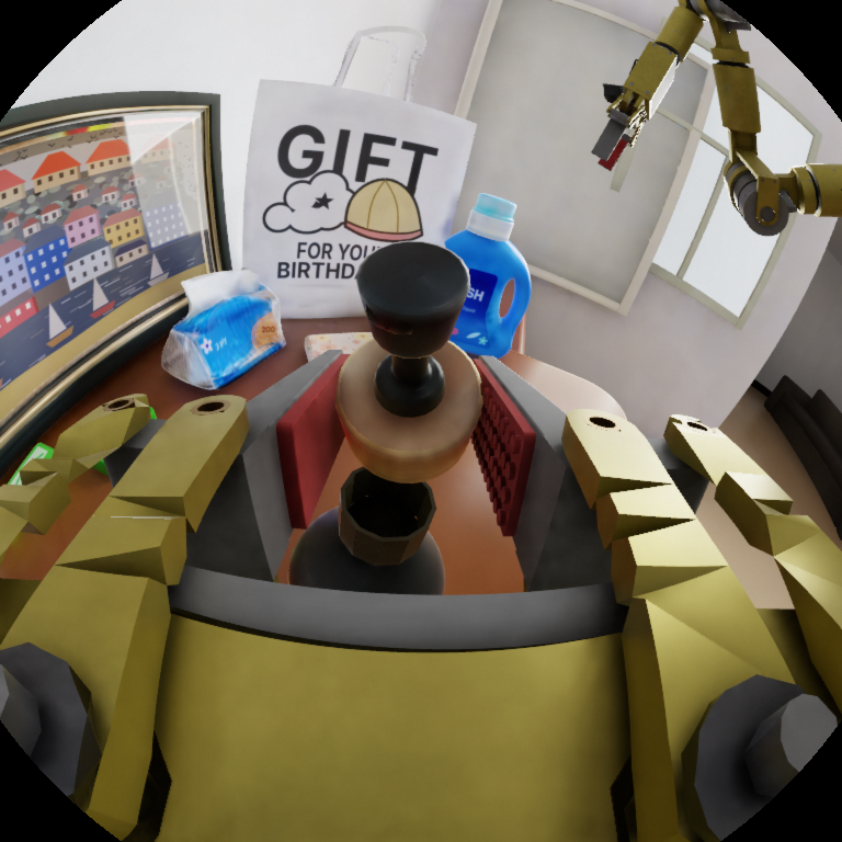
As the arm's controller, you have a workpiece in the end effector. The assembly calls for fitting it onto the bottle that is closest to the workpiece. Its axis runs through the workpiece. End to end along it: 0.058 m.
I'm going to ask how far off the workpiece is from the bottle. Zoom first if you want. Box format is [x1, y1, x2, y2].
[230, 190, 680, 640]
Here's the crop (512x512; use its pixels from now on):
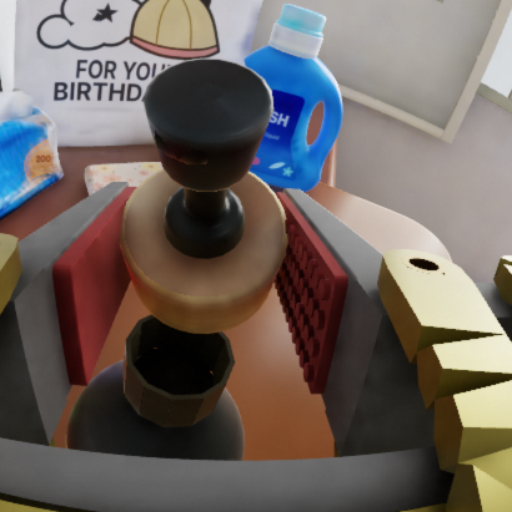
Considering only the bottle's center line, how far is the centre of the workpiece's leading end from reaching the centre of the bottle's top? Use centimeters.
2.34 cm
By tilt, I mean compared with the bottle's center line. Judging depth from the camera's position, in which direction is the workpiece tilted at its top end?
Toward the camera's position
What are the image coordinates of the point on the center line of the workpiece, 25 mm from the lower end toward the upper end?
(204, 215)
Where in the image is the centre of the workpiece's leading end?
(202, 267)
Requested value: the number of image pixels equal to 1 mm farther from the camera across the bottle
2.8
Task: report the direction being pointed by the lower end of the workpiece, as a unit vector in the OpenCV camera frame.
[-0.05, 0.44, 0.90]
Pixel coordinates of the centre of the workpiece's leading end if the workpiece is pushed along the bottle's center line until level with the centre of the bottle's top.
(187, 322)
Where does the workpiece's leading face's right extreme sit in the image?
(272, 283)
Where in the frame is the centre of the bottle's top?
(180, 351)
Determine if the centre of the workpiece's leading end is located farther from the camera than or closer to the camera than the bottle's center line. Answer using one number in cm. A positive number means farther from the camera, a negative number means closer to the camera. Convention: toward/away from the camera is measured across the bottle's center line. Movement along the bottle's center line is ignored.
1.13
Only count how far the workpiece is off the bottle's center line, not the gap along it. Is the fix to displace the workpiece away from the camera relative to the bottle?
No
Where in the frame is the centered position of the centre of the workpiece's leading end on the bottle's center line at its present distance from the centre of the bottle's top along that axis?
(195, 297)
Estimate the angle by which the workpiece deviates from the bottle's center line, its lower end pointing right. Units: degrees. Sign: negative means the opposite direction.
5.9
